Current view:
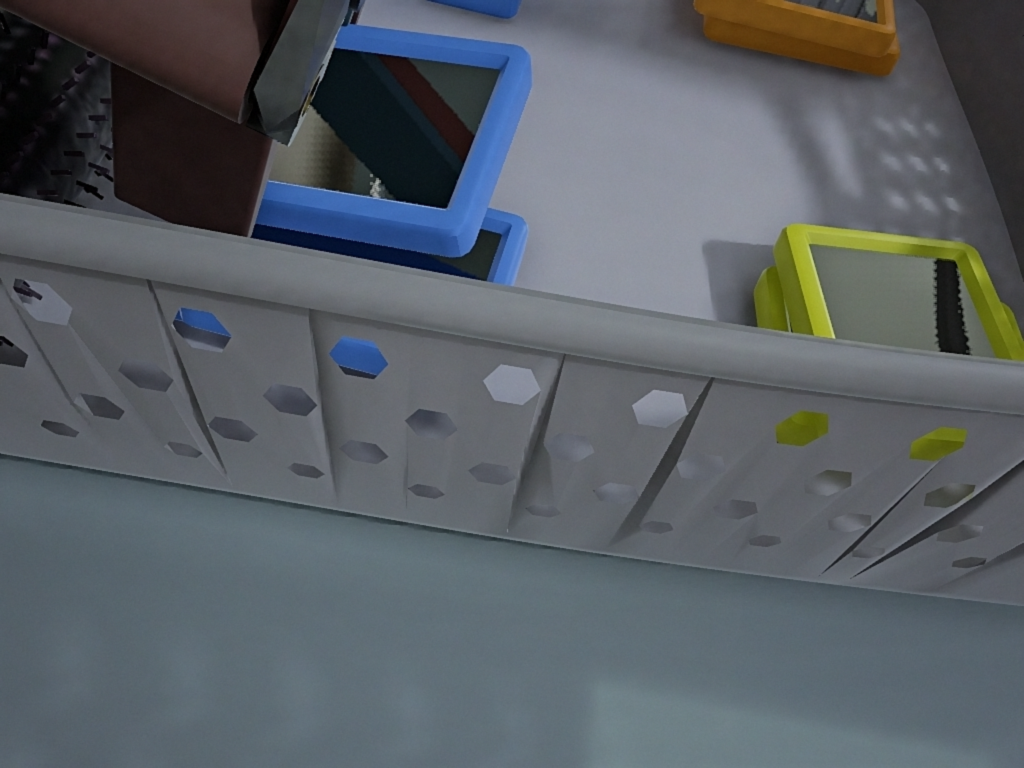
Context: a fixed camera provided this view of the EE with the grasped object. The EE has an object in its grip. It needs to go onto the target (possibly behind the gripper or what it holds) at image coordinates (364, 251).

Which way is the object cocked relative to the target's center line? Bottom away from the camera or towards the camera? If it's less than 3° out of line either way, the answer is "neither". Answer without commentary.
away

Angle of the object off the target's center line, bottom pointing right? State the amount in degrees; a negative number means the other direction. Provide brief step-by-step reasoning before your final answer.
Bottom at [356, 142]
10 mm back along its center line: [343, 97]
If it were straight, that would be at [357, 91]
The difference has a component of 14.5 px left
At about 6.3 px/mm, that's 14.5 / 6.3 = 2.3 mm
Its top leans asin(2.3 / 10) = 13° that way, so its bottom points right
=> 13

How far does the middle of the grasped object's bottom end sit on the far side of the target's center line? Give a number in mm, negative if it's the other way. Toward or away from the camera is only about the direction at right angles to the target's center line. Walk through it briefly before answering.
Bottom at [356, 142], target at [364, 251]
Gap along the axis ≈ 15.3 mm
Pushed straight on, it lands at [355, 211]
Its miss has a component of 39.9 px away from the camera
Scale that way ≈ 3.77 px/mm
Offset = 39.9 / 3.77 = 10.6 mm
=> 10.6

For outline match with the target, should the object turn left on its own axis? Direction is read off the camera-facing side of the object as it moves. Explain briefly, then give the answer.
Across its bottom, its midline runs from [217, 121] to [505, 164]
Matched to the target, that would run from [215, 124] to [506, 161]
So it's rolled about 2° left
=> no

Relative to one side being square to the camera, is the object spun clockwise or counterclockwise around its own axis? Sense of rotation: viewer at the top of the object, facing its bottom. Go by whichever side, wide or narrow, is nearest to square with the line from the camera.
clockwise

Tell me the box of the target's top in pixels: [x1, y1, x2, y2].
[167, 147, 534, 376]

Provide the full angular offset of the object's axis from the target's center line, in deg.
16
